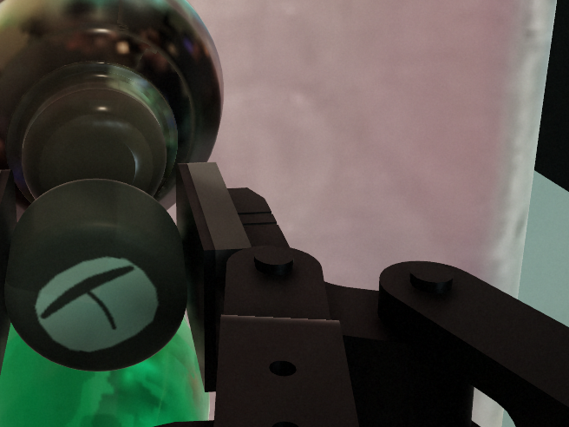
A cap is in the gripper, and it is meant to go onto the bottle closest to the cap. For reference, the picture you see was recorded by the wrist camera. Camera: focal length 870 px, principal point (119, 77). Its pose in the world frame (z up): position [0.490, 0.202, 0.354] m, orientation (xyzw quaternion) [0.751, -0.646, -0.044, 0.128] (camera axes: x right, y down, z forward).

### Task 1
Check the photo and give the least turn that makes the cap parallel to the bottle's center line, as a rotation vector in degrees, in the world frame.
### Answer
[2, 9, 0]
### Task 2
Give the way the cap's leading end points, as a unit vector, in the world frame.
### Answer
[0.16, -0.04, -0.99]
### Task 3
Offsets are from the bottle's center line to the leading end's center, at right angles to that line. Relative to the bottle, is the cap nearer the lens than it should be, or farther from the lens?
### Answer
Farther
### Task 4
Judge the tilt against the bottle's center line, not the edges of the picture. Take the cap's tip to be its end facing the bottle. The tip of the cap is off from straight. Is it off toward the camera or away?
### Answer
toward
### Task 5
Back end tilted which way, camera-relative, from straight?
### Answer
Away from the camera.
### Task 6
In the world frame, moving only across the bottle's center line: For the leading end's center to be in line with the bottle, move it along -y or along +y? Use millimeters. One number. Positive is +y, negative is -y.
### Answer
2
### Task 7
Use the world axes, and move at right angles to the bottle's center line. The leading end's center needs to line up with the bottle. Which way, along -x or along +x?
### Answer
+x
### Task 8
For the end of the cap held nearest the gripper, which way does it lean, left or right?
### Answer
left
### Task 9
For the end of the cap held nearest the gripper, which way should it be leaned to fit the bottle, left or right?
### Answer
right
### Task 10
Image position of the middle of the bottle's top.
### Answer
(96, 170)
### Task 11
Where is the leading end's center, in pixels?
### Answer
(97, 248)
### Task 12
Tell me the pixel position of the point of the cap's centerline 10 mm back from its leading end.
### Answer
(97, 284)
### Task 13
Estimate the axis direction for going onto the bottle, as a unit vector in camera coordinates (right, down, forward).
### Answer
[-0.10, -0.25, 0.96]
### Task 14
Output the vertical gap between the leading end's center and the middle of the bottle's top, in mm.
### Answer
5
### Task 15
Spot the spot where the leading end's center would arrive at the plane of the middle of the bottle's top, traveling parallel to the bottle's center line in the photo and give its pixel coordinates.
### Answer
(95, 236)
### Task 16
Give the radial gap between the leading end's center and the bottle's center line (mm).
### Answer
12
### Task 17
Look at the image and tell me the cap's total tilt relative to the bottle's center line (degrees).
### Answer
10
